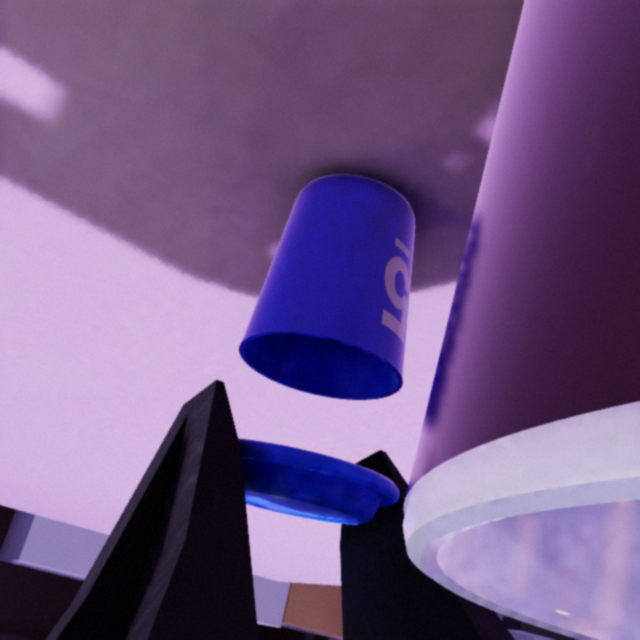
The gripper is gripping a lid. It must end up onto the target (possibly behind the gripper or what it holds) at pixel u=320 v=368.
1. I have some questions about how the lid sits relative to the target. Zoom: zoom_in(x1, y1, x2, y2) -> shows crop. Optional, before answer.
zoom_in(130, 250, 450, 570)
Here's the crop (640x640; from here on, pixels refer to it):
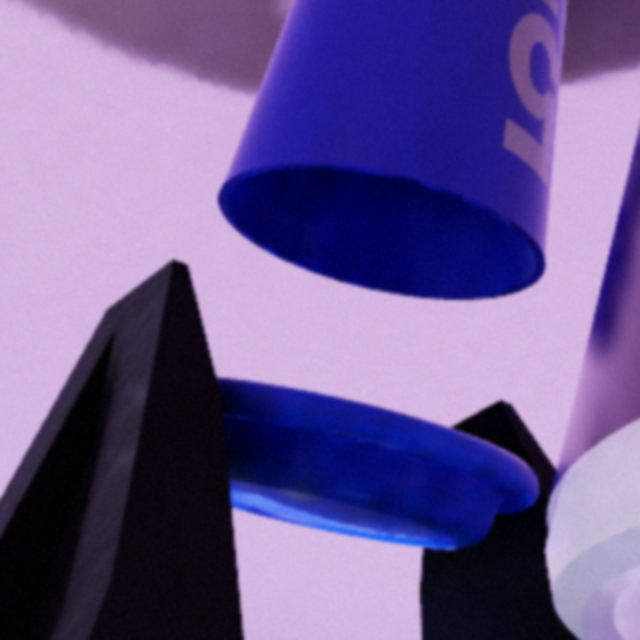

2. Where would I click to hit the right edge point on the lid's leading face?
(538, 478)

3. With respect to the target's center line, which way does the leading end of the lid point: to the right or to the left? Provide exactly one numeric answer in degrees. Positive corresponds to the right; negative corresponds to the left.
0

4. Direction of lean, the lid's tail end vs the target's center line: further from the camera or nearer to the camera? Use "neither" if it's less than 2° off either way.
Further

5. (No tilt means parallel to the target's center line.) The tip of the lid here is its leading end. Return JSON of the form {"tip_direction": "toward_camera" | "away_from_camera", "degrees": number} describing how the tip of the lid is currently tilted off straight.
{"tip_direction": "toward_camera", "degrees": 4}

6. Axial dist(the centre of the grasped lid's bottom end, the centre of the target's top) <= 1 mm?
No

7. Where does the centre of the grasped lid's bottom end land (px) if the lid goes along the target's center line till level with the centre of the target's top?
(372, 249)

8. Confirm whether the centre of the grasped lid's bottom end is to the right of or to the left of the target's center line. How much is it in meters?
0.000 m

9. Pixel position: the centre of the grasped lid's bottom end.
(330, 431)

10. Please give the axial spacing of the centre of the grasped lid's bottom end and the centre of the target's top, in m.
0.018 m

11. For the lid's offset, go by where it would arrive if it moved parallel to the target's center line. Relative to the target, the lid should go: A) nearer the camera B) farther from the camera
A

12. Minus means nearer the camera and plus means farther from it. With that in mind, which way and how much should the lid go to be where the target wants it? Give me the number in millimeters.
-3 mm

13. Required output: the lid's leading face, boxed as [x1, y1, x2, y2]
[122, 370, 541, 484]

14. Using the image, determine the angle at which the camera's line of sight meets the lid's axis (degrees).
81°

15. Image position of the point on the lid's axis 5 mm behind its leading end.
(318, 487)

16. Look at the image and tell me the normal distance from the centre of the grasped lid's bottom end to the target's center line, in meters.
0.004 m
